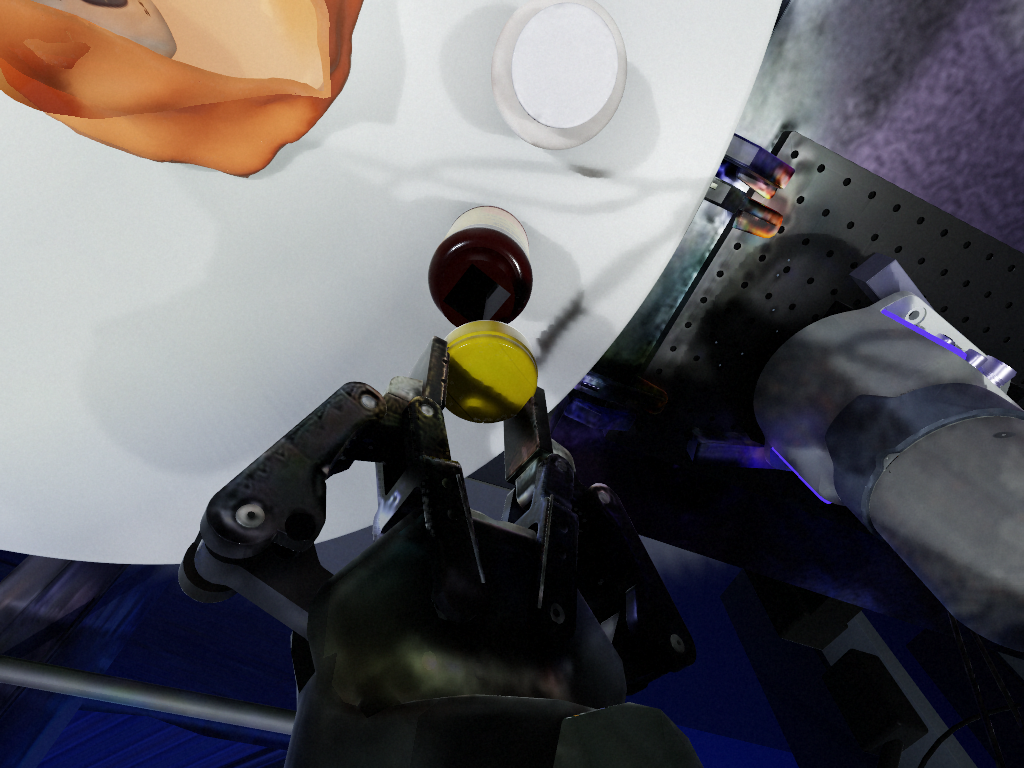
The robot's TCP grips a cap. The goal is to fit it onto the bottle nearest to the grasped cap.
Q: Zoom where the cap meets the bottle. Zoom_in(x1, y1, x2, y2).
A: zoom_in(330, 190, 570, 430)
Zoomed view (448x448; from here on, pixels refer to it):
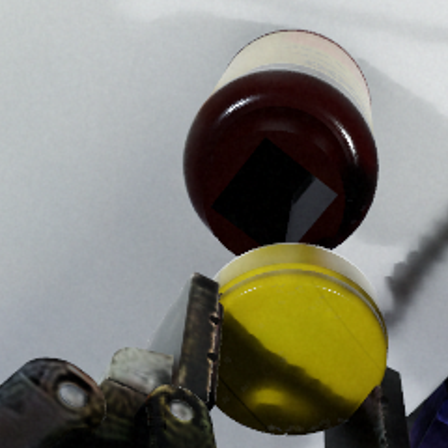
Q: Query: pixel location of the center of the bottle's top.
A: [273, 200]
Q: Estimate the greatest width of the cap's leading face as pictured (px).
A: 183 px
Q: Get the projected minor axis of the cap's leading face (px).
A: 155 px
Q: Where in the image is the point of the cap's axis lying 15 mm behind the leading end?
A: [291, 363]
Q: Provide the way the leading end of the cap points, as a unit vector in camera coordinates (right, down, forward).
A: [-0.06, -0.56, 0.83]
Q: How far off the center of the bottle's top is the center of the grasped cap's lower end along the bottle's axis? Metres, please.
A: 0.0230 m
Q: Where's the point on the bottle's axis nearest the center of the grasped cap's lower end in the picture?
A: [266, 234]
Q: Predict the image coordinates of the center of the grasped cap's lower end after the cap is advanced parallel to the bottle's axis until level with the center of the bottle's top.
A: [295, 284]
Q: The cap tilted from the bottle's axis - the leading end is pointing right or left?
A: Left
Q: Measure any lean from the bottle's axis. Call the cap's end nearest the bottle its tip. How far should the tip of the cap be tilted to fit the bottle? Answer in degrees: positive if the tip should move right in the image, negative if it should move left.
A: +5°
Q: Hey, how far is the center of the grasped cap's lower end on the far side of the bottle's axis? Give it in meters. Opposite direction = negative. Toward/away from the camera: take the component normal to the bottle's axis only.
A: 0.0196
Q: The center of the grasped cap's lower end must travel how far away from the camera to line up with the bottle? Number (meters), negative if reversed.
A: -0.0196
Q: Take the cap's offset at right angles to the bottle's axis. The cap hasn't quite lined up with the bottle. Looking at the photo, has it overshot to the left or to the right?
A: It has overshot to the right.
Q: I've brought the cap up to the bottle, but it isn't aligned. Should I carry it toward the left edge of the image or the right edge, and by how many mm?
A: The left edge, 8.2 mm
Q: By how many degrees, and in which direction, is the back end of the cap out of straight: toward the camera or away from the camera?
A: 7°, away from the camera
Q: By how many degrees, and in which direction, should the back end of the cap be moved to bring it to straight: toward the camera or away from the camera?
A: 7°, toward the camera
